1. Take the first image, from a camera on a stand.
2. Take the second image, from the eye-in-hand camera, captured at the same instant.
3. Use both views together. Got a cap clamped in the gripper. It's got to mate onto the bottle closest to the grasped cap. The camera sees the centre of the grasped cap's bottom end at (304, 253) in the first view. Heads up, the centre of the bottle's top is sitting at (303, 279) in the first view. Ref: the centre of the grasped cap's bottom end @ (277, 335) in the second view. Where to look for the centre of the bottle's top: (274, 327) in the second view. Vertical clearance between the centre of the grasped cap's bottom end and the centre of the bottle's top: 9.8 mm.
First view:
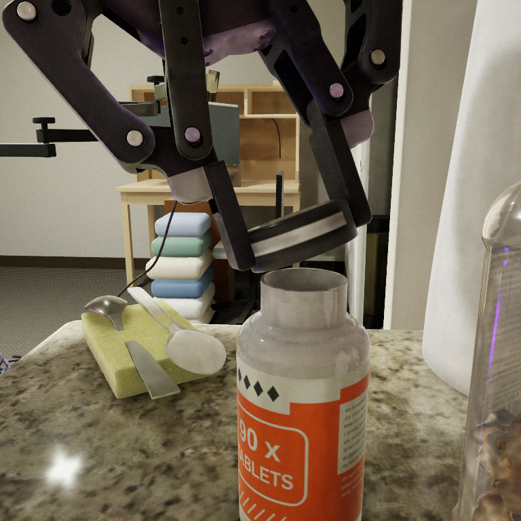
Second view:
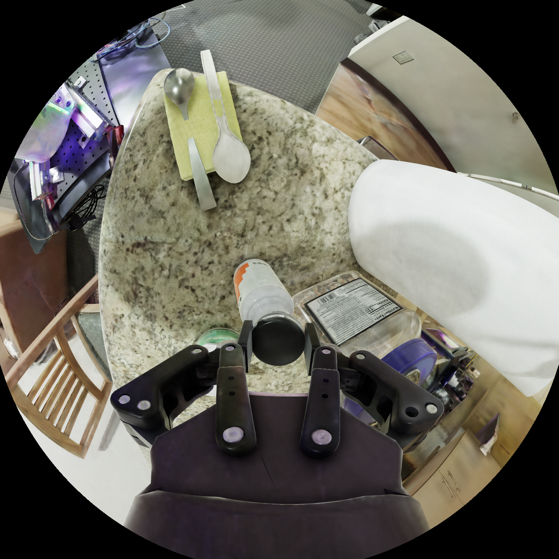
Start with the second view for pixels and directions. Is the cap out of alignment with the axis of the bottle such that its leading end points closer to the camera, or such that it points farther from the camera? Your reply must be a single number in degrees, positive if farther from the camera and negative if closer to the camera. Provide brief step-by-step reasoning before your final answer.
Leading end at (277, 335)
10 mm back along its center line: (277, 341)
If it were straight, that would be at (281, 343)
The difference has a component of 2.9 px closer to the camera
At about 0.95 px/mm, that's 2.9 / 0.95 = 3.1 mm
Its rear end leans asin(3.1 / 10) = 18° that way, so its leading end points farther from the camera
Final answer: 18
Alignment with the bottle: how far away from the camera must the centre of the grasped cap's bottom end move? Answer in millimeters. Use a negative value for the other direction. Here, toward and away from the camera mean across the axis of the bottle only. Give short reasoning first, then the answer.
The second view: leading end at (277, 335), bottle at (274, 327)
The first view: leading end at (304, 253), bottle at (303, 279)
Let g be the gap along the axis, d the offset away from the second view's camera, and s the offset to the right in the second view
s ≈ -0.2 mm
In the second view it looks 6.8 mm out along the axis: 0.65 g + 0.76 d = 6.8
In the first view it looks 9.2 mm out along the axis: 0.96 g - 0.22 d + 0.18 s = 9.2
Solving: g = 9.8 mm, d = 0.6 mm
Final answer: -0.6
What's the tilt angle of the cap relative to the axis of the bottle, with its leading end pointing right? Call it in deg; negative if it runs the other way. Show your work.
Leading end at (277, 335)
10 mm back along its center line: (277, 341)
If it were straight, that would be at (281, 343)
The difference has a component of 2.8 px left
At about 1.36 px/mm, that's 2.8 / 1.36 = 2.1 mm
Its rear end leans asin(2.1 / 10) = 12° that way, so its leading end points right
Final answer: 12
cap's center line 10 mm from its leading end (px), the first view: (295, 227)
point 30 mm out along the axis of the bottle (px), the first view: (305, 196)
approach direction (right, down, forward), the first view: [0.00, 0.97, 0.25]
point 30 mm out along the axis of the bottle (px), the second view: (285, 352)
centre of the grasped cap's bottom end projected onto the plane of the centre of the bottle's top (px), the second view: (274, 328)
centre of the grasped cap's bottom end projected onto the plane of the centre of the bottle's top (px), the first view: (304, 279)
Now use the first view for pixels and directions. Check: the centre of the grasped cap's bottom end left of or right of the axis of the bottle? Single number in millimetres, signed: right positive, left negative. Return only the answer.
0.2
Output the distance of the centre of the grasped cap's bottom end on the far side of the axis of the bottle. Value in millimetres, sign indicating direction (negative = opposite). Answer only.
-0.5
